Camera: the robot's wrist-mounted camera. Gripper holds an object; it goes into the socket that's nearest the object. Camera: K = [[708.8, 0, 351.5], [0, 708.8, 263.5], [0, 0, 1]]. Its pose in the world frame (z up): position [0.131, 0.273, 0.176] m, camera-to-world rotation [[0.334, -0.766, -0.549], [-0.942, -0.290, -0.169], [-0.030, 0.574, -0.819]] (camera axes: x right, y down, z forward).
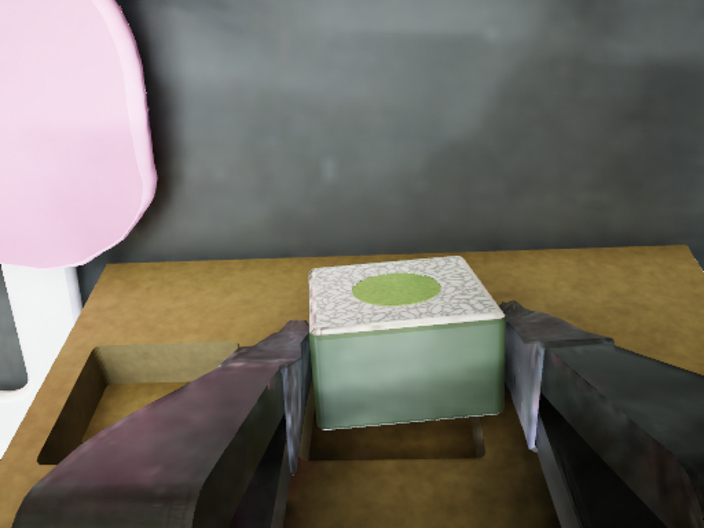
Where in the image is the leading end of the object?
(399,375)

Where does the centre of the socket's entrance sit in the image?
(389,393)

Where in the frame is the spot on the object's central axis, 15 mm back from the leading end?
(397,315)

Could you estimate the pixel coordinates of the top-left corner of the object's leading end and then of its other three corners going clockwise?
(312,341), (464,328), (505,415), (317,433)

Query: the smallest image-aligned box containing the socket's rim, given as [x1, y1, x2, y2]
[297, 335, 486, 461]

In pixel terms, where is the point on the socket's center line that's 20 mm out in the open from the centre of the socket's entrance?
(387,325)

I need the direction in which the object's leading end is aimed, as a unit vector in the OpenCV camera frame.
[0.05, 0.92, 0.39]

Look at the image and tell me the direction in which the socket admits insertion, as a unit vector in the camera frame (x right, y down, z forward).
[0.06, 0.82, 0.57]

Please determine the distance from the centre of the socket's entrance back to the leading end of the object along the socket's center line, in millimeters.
5.5 mm

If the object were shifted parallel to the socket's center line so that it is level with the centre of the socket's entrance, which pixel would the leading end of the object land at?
(400,392)

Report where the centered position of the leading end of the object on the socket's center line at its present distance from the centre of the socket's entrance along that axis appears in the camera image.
(389,375)

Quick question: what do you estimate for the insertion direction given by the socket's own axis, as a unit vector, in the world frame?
[-0.92, -0.39, 0.00]

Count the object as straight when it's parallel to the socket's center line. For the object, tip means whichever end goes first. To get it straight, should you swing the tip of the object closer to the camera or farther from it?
farther

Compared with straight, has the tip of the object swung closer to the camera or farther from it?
closer

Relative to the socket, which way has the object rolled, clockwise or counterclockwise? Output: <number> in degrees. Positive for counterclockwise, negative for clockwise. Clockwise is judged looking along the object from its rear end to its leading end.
6.8

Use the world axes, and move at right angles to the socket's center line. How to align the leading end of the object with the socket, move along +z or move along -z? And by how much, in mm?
0.0 mm

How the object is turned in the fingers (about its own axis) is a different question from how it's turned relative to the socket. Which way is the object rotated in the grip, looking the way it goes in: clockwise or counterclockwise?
counterclockwise

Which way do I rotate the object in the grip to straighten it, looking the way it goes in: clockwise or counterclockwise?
clockwise

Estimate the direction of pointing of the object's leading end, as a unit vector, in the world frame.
[-0.90, -0.38, 0.20]

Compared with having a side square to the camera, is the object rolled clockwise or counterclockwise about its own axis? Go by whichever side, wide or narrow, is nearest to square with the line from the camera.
Counterclockwise

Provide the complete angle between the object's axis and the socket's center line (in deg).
11.6°
